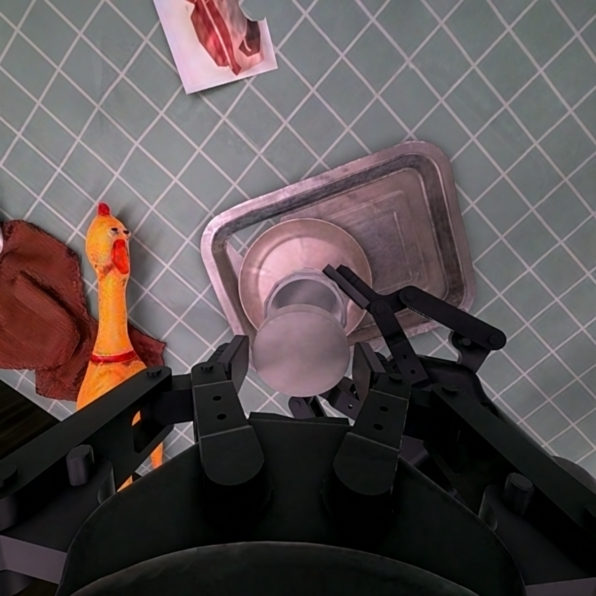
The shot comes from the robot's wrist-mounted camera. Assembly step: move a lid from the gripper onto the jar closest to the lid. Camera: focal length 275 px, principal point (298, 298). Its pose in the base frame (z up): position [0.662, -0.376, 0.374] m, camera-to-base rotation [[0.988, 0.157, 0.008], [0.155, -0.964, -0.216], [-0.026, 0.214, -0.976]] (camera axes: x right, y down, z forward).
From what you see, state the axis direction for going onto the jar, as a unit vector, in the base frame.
[0.00, 0.00, -1.00]
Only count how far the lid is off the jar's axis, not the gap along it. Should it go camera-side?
Yes.
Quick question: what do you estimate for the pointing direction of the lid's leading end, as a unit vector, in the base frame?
[-0.01, 0.14, -0.99]
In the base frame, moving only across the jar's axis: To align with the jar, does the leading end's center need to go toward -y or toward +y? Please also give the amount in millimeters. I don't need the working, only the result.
18 mm +y
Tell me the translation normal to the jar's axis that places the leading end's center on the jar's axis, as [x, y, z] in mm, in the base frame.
[-2.2, 18.3, 0.0]
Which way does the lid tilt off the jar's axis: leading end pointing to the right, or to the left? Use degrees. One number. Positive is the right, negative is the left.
1
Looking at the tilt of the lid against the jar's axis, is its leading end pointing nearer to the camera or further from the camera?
nearer
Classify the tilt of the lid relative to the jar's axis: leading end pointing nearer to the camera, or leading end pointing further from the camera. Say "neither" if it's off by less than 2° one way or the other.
nearer
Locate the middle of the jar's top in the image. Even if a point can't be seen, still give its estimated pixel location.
(305, 314)
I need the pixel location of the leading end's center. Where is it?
(304, 348)
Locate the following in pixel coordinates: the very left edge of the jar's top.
(266, 314)
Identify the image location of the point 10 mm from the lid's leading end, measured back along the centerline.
(303, 357)
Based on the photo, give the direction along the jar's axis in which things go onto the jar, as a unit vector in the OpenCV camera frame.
[0.03, -0.21, 0.98]
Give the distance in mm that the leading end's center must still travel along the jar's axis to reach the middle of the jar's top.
7 mm
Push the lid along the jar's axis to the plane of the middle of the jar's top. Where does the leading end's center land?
(304, 343)
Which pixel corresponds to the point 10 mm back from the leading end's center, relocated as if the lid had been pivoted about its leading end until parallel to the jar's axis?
(304, 355)
